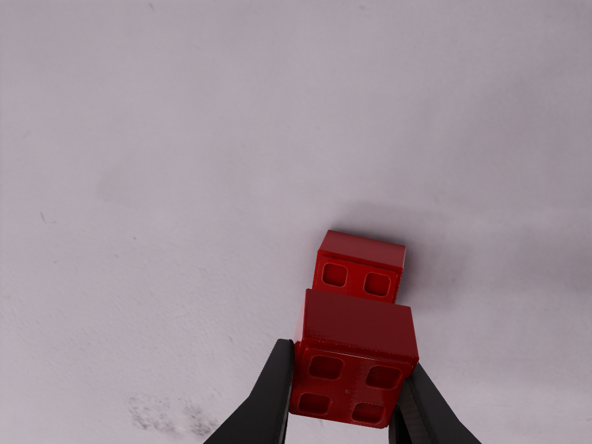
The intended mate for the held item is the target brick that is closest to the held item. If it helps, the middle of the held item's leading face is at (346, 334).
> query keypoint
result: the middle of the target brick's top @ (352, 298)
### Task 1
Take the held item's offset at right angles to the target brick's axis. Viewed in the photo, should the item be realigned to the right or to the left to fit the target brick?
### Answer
Left

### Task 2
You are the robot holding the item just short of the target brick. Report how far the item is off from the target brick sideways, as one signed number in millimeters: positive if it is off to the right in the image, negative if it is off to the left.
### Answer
+1.5 mm

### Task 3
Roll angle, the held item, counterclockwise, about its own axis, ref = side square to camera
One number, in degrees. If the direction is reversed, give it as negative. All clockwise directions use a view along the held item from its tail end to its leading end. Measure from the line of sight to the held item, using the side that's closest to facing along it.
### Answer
-14

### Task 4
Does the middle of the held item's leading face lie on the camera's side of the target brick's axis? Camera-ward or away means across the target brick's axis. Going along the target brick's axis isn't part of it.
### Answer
yes

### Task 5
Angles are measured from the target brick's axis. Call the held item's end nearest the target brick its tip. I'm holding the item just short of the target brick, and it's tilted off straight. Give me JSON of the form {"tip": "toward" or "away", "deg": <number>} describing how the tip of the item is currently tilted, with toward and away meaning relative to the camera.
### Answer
{"tip": "toward", "deg": 10}

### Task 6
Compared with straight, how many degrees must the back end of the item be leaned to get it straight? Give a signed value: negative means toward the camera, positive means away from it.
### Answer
-10°

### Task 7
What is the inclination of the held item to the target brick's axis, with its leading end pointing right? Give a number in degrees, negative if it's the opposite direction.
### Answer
-12

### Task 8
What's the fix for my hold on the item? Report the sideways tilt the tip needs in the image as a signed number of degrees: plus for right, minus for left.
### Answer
12°

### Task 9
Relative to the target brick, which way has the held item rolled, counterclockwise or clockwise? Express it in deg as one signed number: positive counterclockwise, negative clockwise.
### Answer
-5

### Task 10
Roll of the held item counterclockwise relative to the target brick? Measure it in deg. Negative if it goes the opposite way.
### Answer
-5

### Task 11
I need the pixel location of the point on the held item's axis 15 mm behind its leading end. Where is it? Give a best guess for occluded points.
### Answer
(347, 373)

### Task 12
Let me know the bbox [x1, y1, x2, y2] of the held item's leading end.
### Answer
[287, 287, 411, 375]

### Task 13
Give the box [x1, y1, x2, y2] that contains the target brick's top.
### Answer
[309, 255, 398, 339]

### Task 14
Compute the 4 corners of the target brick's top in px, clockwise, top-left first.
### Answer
(319, 255), (398, 272), (383, 339), (309, 321)

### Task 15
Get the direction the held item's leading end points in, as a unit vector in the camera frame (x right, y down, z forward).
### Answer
[0.06, -0.56, 0.82]

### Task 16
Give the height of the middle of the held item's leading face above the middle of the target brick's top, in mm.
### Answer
32.8

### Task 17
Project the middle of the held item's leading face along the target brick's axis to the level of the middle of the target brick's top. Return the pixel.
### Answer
(360, 283)

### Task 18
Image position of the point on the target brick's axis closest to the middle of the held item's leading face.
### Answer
(336, 350)

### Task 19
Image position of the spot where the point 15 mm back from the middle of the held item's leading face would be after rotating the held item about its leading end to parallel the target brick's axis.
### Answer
(338, 364)
